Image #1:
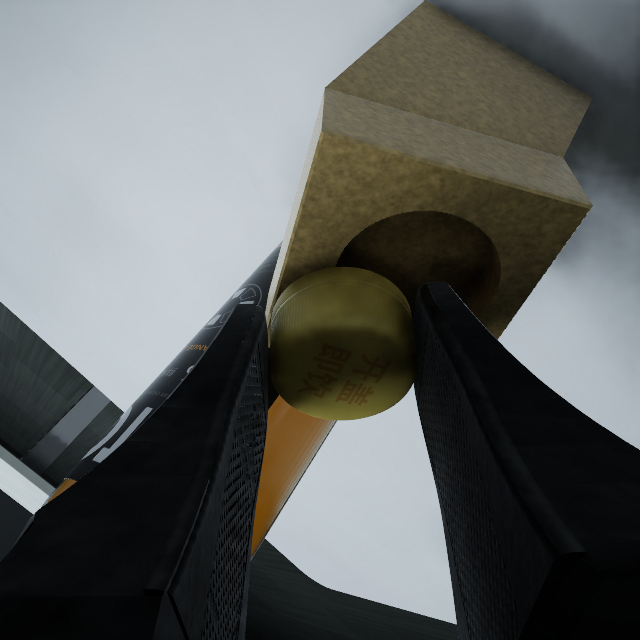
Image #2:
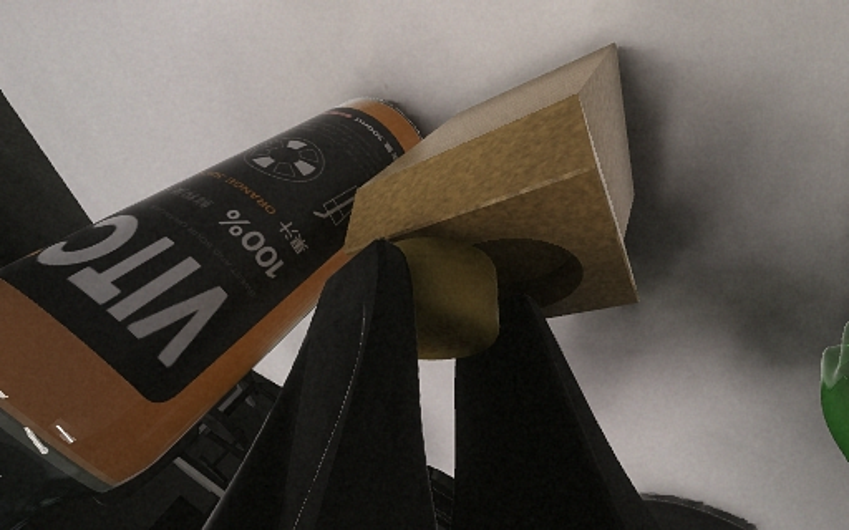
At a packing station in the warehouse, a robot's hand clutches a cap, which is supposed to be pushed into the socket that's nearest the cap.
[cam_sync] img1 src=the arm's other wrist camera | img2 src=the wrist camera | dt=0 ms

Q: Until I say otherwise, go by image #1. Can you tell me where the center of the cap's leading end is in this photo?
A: (341, 322)

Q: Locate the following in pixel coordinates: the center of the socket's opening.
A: (415, 282)

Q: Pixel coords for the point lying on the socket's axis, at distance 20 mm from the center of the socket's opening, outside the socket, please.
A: (425, 351)

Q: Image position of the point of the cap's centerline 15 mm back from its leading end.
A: (343, 371)

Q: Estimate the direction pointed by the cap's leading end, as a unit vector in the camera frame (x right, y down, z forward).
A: [0.00, -0.66, 0.75]

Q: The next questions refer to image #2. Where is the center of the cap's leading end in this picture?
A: (430, 275)

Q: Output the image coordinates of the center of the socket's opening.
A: (507, 281)

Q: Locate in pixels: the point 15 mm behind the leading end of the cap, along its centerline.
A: (429, 333)

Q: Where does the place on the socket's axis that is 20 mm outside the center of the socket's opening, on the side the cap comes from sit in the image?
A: (512, 360)

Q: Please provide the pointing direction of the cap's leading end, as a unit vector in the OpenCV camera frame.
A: [0.02, -0.84, 0.54]

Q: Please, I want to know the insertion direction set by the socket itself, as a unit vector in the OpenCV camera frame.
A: [0.07, -0.84, 0.54]

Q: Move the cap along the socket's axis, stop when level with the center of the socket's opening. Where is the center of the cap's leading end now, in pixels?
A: (430, 272)

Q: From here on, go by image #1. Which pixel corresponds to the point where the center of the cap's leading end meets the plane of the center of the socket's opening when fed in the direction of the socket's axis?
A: (341, 319)

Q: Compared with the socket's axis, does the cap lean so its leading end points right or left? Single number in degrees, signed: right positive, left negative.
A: -3

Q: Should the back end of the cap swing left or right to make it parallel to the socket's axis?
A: left

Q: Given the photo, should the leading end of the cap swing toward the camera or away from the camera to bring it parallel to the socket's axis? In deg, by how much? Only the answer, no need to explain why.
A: toward, 1 degree

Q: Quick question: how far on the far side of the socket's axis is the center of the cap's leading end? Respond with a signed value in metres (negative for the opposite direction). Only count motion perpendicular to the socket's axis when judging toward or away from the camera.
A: 0.0094

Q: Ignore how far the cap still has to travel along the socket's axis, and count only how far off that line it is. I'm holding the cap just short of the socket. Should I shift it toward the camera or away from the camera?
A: I should shift it toward the camera.
